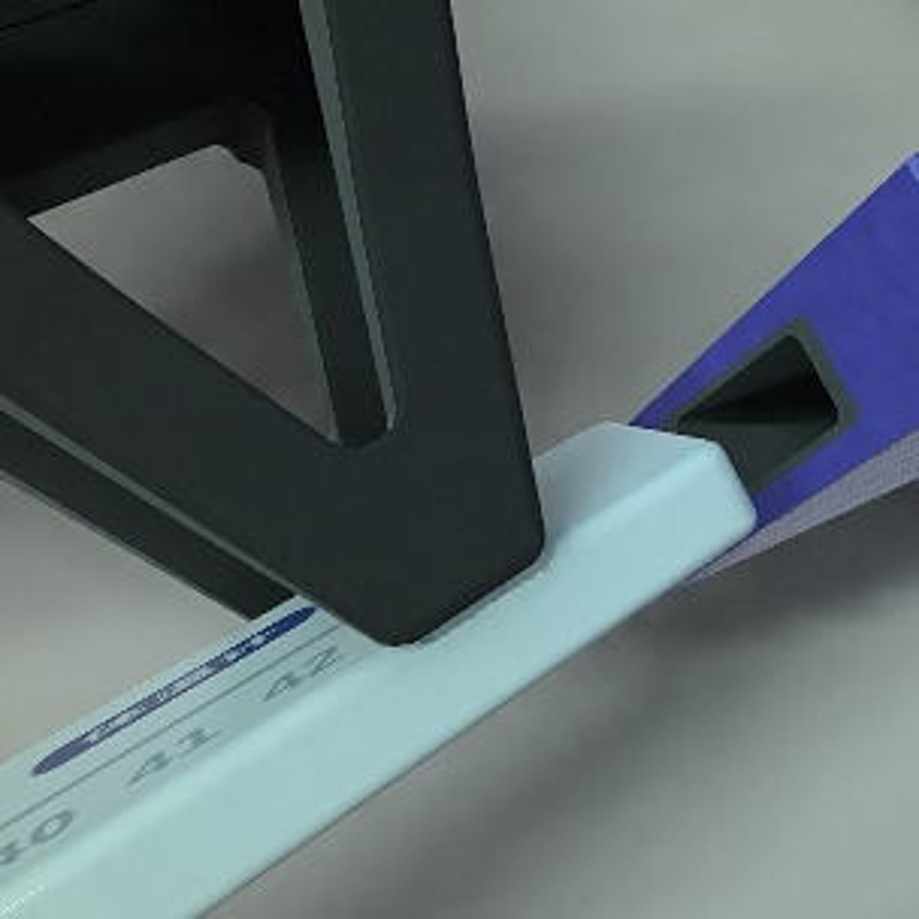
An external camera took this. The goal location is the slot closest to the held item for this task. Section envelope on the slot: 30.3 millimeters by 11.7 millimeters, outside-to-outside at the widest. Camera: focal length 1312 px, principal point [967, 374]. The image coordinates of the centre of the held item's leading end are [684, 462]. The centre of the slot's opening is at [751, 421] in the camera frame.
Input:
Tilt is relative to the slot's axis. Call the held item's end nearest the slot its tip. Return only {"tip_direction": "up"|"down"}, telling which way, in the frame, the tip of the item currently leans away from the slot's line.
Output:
{"tip_direction": "up"}

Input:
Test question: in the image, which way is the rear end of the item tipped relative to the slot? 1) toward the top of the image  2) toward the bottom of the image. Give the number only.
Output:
2

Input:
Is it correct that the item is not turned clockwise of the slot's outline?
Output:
No

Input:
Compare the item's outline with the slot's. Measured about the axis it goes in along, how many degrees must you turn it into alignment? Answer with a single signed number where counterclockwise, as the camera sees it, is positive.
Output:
+22 degrees

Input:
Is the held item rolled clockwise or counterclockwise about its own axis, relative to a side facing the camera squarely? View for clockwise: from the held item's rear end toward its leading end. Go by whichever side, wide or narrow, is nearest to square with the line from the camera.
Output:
clockwise

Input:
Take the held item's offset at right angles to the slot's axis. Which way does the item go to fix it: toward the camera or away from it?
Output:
Away from the camera, 1 mm.

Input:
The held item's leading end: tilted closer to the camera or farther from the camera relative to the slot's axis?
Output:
closer

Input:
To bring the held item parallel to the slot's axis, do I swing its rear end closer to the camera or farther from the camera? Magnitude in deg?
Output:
closer, 7°

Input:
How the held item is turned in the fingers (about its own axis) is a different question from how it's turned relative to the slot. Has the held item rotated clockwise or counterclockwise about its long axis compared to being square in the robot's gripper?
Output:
clockwise
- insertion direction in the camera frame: [0.69, -0.28, 0.67]
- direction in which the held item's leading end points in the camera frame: [0.68, -0.47, 0.57]
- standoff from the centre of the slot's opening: 10 mm
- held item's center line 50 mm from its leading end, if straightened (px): [154, 668]
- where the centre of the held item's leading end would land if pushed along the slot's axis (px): [762, 432]
